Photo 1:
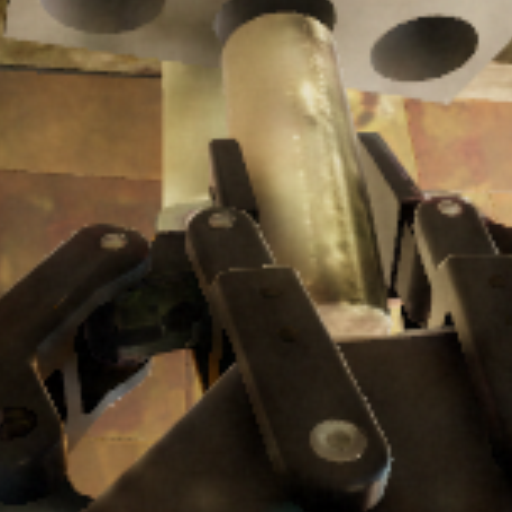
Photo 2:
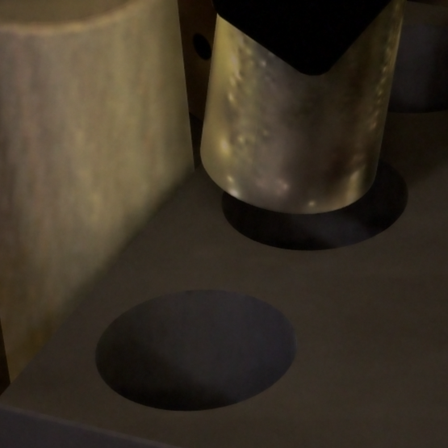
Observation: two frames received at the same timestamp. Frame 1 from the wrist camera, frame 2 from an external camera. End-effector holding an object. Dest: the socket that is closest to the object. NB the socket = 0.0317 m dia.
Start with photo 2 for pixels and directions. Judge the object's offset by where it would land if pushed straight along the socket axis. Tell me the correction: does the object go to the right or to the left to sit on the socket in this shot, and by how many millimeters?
To the right, 4.1 millimeters
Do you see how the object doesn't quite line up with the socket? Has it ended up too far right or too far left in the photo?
It's ended up too far left.
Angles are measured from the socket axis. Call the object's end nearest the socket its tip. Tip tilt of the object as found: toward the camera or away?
As found, the tip is tilted 2.9° away from the camera.
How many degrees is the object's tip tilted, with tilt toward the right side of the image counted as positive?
-10.3°
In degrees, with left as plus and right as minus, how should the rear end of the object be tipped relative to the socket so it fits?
+10.3°
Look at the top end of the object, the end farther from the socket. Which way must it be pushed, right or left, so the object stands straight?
Left
